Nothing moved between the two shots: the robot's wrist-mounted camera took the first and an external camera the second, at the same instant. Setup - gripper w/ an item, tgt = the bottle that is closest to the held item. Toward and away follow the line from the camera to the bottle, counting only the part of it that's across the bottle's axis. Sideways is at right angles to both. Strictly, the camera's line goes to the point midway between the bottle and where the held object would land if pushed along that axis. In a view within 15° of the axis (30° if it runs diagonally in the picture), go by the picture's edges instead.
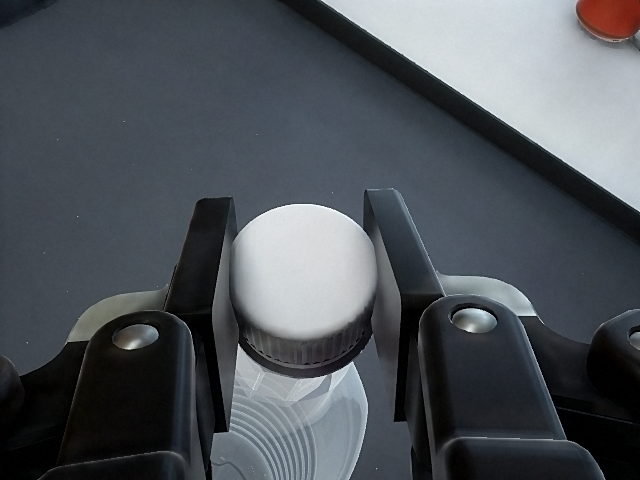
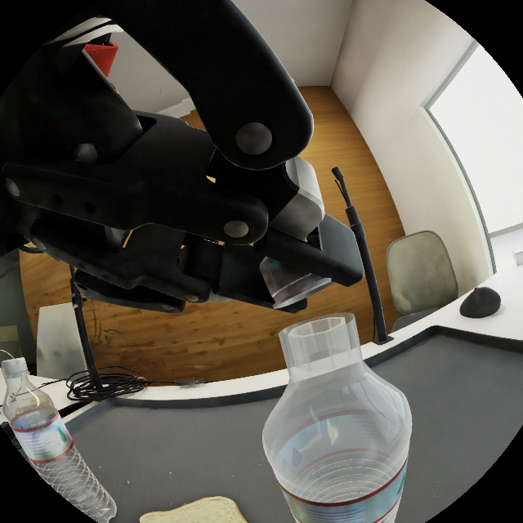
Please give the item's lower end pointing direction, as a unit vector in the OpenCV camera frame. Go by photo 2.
[0.39, 0.87, -0.29]
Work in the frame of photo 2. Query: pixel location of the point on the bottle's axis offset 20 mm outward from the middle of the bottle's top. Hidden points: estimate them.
x=303, y=271
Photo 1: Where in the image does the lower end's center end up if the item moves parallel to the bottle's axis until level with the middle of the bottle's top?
x=290, y=333
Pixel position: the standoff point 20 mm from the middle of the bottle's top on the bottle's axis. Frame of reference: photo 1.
x=311, y=288
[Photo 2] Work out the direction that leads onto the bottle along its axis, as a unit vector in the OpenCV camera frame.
[0.24, 0.96, -0.13]
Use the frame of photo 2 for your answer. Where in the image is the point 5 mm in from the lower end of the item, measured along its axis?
x=304, y=280
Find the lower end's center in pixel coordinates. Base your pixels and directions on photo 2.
x=310, y=293
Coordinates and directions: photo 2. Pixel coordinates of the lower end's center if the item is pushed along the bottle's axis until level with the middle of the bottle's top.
x=318, y=325
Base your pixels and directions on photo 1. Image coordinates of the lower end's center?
x=303, y=307
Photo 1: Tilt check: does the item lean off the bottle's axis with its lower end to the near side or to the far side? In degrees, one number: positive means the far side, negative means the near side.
7
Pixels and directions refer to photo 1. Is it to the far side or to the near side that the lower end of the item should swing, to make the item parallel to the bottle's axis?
Near side
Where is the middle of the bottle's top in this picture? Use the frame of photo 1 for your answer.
x=288, y=335
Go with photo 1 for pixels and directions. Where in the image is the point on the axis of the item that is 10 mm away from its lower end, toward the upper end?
x=302, y=283
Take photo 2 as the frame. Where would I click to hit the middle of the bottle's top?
x=316, y=326
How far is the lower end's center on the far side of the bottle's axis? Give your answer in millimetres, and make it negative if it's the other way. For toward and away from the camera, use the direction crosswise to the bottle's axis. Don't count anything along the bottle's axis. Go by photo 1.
0.5
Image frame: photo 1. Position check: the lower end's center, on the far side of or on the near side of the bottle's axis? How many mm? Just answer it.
0.5 mm to the far side
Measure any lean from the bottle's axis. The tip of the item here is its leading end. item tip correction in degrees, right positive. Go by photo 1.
-11
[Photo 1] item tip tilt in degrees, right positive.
11
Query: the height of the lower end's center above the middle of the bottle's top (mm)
11.8
